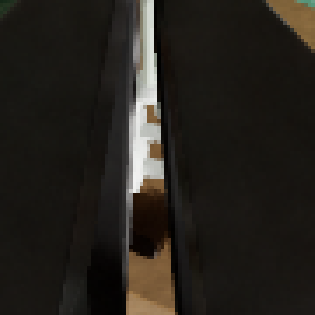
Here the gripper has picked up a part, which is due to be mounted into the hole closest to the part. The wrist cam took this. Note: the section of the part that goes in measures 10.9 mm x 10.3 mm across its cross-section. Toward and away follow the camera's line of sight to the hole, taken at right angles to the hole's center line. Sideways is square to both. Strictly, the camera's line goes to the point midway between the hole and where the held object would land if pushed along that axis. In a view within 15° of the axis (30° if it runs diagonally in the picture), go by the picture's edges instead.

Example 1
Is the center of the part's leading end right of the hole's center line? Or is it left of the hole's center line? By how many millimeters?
Right, 0.6 mm
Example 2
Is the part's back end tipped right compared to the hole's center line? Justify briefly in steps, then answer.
Leading end at [160, 179]
30 mm back along its center line: [148, 92]
If it were straight, that would be at [197, 104]
The difference has a component of 48.9 px left
At about 6.71 px/mm, that's 48.9 / 6.71 = 7.3 mm
Its back end leans asin(7.3 / 30) = 14° that way, so its leading end points right
Answer: No
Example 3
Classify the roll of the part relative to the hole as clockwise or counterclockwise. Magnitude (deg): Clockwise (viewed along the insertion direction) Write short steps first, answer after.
Across its leading end, its midline runs from [132, 175] to [189, 183]
Matched to the hole, that would run from [133, 170] to [188, 188]
So it's rolled about 11° counterclockwise
Answer: Counterclockwise, 11°
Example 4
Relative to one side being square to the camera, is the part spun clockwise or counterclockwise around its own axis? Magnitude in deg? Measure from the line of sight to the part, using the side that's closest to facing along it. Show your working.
Across its leading end, its midline runs from [132, 175] to [189, 183]
Square to the camera, that would run from [131, 182] to [190, 175]
So it's rolled about 18° clockwise
Answer: Clockwise, 18°
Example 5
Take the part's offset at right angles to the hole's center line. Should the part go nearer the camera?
Yes
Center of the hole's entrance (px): [138, 216]
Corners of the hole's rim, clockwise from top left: [120, 172], [185, 200], [157, 262], [89, 232]
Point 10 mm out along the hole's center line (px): [148, 197]
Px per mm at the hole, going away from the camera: 5.0
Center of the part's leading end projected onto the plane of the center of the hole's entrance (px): [155, 189]
